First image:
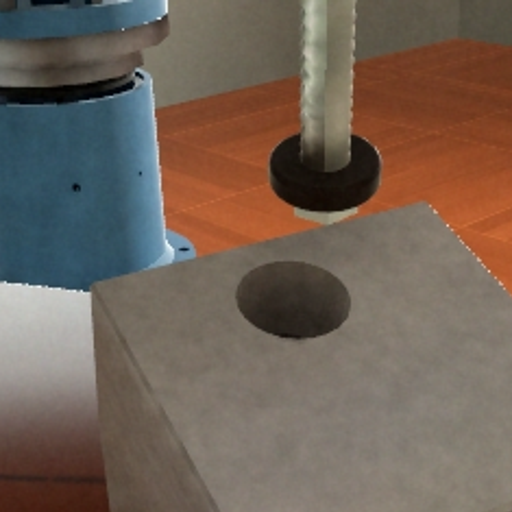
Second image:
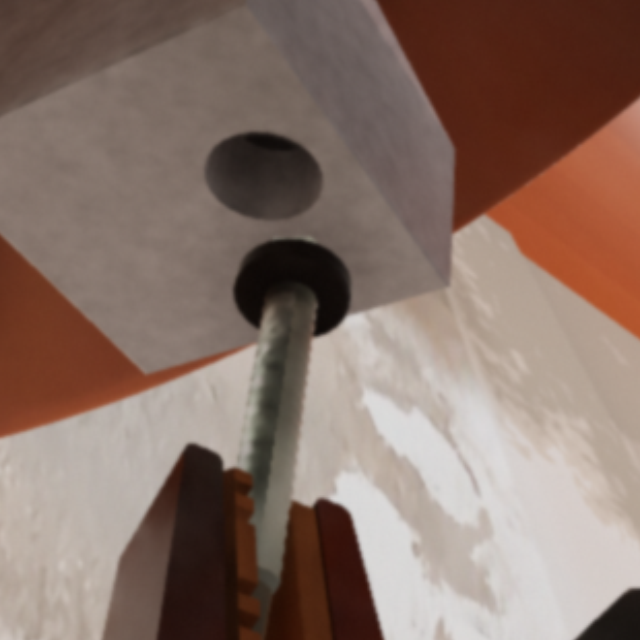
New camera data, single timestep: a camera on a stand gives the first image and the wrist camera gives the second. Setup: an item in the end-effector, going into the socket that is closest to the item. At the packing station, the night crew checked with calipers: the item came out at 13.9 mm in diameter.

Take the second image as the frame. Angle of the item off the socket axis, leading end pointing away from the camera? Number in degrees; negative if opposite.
6

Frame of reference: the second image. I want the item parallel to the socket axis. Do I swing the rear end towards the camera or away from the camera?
away

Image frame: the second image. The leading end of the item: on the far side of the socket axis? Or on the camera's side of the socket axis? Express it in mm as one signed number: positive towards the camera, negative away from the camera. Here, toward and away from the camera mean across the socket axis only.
-1.8

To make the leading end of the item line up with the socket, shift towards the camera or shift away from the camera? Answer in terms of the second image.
towards

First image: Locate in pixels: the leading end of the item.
[324, 204]

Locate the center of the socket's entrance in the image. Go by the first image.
[293, 298]

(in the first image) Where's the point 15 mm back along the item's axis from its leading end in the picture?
[326, 99]

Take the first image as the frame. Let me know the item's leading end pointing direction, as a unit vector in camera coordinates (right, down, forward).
[0.00, 0.70, 0.72]

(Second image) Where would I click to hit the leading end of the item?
[297, 260]

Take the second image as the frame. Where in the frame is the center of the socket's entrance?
[263, 177]

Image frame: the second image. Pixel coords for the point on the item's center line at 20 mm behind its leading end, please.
[279, 382]

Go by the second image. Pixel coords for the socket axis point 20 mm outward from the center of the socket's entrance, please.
[240, 296]

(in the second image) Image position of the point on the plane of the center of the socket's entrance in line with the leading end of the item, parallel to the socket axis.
[307, 195]

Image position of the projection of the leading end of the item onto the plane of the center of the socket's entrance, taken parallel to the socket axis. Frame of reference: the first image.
[314, 273]

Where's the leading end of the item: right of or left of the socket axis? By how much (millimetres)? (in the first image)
2.4 mm right

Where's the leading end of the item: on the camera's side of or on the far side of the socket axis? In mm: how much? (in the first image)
5.7 mm to the far side

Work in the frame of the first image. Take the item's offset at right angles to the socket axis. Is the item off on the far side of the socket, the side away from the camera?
Yes
